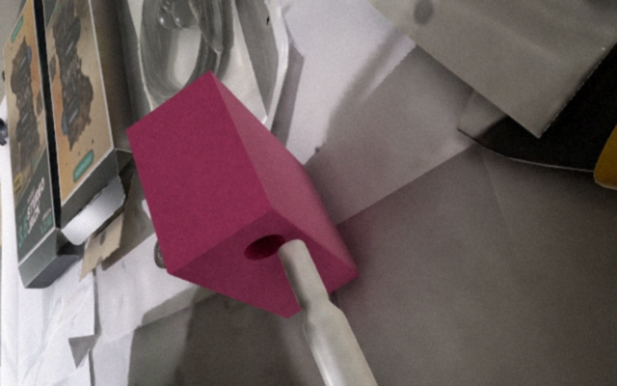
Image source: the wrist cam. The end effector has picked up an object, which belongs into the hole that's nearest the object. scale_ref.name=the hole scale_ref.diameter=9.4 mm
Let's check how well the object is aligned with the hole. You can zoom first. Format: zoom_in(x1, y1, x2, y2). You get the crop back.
zoom_in(200, 176, 410, 386)
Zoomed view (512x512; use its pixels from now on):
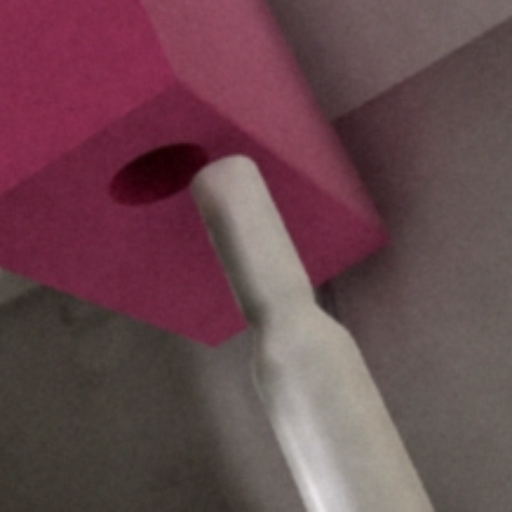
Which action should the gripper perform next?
Shift the object 5.0 mm to the left. Then guide it straight in.
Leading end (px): (220, 173)
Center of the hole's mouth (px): (159, 175)
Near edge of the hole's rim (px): (147, 151)
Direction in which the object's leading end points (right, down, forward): [-0.38, -0.76, 0.53]
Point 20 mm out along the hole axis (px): (245, 380)
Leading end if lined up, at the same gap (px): (168, 198)
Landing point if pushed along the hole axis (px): (210, 150)
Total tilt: 1°
